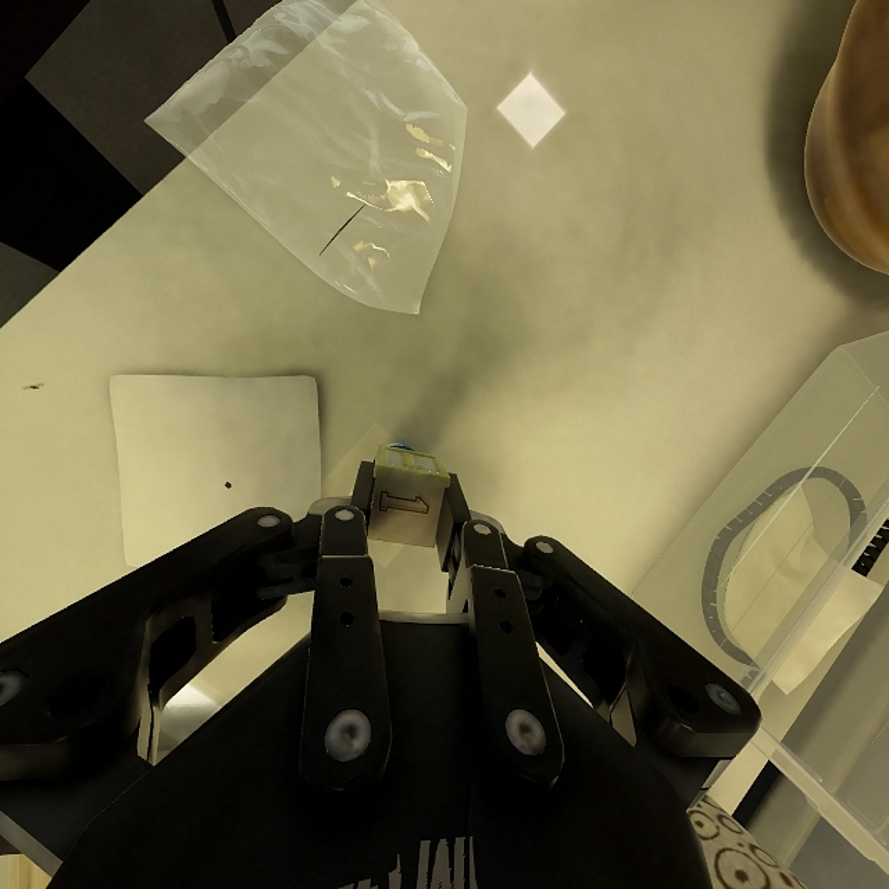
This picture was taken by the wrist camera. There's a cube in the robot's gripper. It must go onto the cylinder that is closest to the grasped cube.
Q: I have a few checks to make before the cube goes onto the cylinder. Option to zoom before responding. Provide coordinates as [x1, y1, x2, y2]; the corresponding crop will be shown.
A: [300, 400, 440, 540]
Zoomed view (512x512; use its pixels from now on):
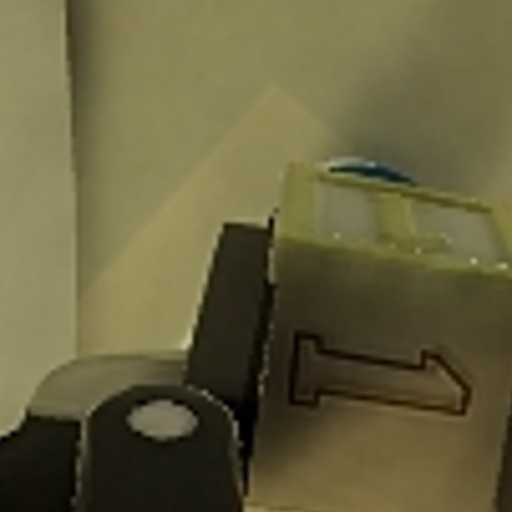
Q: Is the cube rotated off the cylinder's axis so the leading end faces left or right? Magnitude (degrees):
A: right, 1°
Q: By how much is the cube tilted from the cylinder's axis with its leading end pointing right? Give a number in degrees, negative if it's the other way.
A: 1
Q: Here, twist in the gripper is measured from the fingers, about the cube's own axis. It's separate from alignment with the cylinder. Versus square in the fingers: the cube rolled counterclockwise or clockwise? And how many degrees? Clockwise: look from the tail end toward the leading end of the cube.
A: clockwise, 2°
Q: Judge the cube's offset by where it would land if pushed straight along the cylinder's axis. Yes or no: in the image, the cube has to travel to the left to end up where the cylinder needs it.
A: Yes
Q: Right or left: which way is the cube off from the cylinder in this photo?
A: It's off to the right.
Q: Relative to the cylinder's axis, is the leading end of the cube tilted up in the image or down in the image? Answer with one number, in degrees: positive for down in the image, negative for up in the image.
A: -13
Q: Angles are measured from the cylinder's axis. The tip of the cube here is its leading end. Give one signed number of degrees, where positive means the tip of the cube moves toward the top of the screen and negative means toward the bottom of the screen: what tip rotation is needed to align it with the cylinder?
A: -13
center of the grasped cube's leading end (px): (379,295)
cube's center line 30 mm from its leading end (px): (390,391)
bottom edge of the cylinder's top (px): (357,357)
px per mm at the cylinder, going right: 6.7
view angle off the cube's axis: 20°
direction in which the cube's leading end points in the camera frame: [-0.15, -0.24, 0.96]
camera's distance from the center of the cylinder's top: 19.0 cm
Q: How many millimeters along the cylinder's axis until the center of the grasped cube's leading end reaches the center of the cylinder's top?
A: Can't tell exactly from nearly end-on: probably 18 to 38 mm. A side view would settle it.
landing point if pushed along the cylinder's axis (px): (369,272)
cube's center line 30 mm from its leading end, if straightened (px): (393,329)
